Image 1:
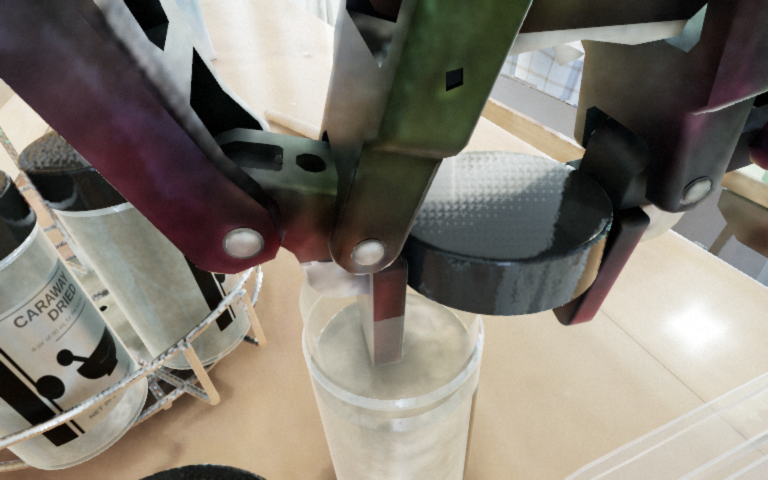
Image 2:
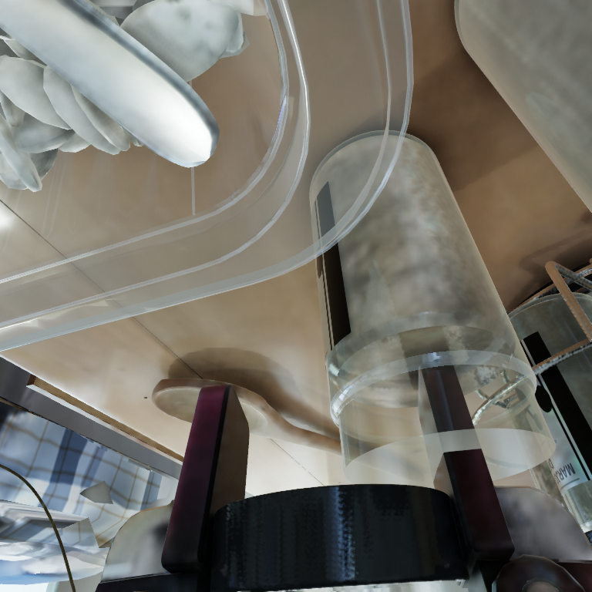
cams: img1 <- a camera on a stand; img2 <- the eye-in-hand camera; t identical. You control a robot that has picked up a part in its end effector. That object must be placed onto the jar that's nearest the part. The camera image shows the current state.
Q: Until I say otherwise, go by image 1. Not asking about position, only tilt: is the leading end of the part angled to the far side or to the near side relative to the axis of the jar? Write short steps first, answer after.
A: Leading end at (488, 243)
10 mm back along its center line: (491, 204)
If it were straight, that would be at (492, 205)
The difference has a component of 1.0 px to the far side
At about 2.69 px/mm, that's 1.0 / 2.69 = 0.4 mm
Its rear end leans asin(0.4 / 10) = 2° that way, so its leading end points to the near side
Final answer: near side

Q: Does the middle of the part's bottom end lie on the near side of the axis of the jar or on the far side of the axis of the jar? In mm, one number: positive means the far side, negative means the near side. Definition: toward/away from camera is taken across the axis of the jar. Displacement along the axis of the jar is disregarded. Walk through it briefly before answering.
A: Image 1: leading end at (488, 243), jar at (389, 286)
Image 2: leading end at (331, 510), jar at (445, 466)
Let g be the gap along the axis, d the offset away from image 1's camera, and s the offset to the right in image 1
s ≈ 21.2 mm
In image 1 it looks 7.7 mm out along the axis: 0.72 g + 0.68 d - 0.11 s = 7.7
In image 2 it looks 4.6 mm out along the axis: 0.97 g + 0.21 d - 0.12 s = 4.6
Solving: g = 5.4 mm, d = 9.0 mm
Final answer: 9.0

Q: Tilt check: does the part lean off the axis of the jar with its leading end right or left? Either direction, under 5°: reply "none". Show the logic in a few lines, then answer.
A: Leading end at (488, 243)
10 mm back along its center line: (491, 204)
If it were straight, that would be at (492, 205)
The difference has a component of 0.4 px left
At about 4.98 px/mm, that's 0.4 / 4.98 = 0.1 mm
Its rear end leans asin(0.1 / 10) = 1° that way, so its leading end points right
Final answer: none

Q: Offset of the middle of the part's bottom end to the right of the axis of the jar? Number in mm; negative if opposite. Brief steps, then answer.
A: Leading end at (488, 243), jar at (389, 286)
Gap along the axis ≈ 5.5 mm
Pushed straight on, it lands at (486, 262)
Its miss has a component of 96.3 px right
Scale that way ≈ 4.54 px/mm
Offset = 96.3 / 4.54 = 21.2 mm
Final answer: 21.2
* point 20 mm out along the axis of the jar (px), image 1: (383, 209)
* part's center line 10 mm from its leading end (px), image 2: (337, 572)
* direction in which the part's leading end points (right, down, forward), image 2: [-0.05, -0.80, 0.60]
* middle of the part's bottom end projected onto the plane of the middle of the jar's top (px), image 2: (328, 480)
